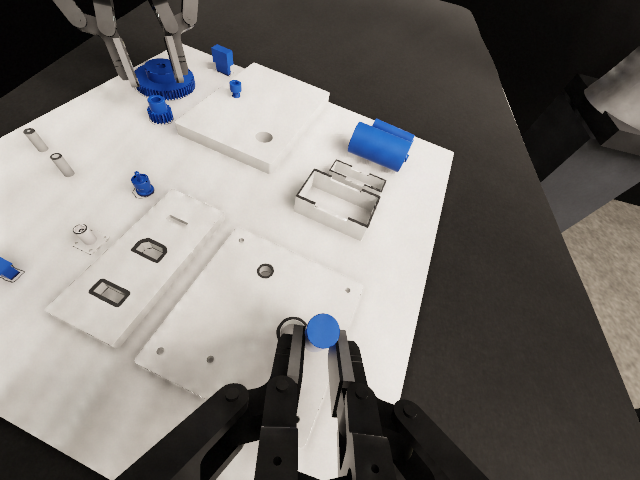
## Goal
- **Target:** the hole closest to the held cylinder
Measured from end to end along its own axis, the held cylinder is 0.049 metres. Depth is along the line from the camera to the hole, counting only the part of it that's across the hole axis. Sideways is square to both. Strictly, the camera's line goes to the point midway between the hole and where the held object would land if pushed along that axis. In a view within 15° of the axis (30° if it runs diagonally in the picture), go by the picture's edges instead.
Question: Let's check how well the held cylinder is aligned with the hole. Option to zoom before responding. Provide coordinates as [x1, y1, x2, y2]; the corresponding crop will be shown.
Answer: [250, 270, 360, 380]
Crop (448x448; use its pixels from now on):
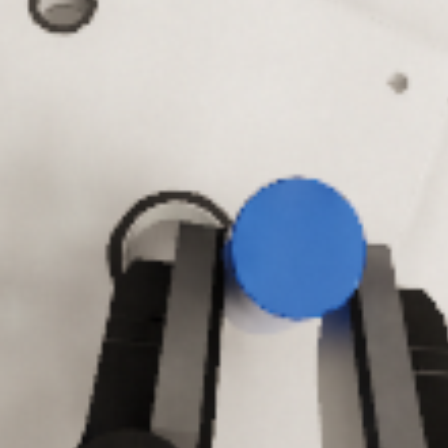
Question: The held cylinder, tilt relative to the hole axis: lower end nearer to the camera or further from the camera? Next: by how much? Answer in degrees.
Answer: further, 10.4°
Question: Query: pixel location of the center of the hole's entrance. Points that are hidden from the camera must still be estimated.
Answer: (176, 254)
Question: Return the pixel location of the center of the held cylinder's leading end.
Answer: (262, 280)
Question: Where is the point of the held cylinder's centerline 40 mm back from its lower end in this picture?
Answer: (290, 254)
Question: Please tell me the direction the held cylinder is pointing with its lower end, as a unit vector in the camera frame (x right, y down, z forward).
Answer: [-0.10, 0.40, 0.91]
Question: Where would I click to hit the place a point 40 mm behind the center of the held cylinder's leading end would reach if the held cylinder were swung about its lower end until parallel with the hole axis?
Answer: (308, 198)
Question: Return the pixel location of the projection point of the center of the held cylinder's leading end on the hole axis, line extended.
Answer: (181, 237)
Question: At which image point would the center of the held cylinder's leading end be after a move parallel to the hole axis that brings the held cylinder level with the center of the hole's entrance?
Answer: (253, 295)
